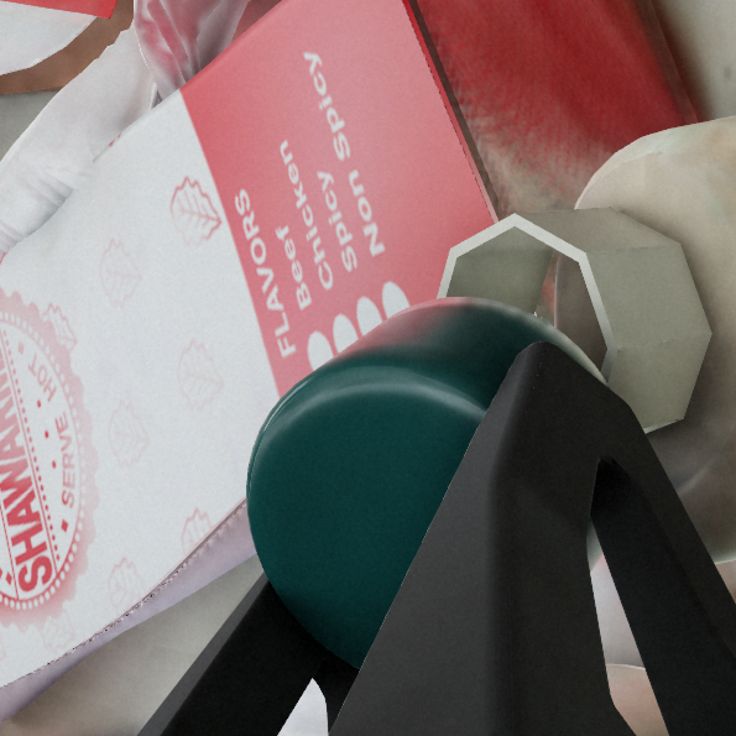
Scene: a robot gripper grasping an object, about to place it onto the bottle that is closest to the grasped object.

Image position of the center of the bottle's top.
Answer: [516, 341]

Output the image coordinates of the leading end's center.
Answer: [477, 450]

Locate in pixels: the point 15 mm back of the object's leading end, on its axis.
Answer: [425, 503]

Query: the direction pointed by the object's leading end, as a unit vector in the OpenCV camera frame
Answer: [0.34, -0.22, 0.91]

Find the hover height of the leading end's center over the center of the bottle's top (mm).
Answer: 11.1

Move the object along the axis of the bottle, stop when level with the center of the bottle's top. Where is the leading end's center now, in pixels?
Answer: [543, 435]

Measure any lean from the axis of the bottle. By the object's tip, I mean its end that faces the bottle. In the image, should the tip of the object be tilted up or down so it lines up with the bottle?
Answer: down

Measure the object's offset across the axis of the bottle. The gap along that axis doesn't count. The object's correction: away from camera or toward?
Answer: Away from the camera.

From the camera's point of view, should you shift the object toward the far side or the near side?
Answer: The far side

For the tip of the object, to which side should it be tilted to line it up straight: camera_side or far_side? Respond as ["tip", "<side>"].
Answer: ["tip", "camera_side"]
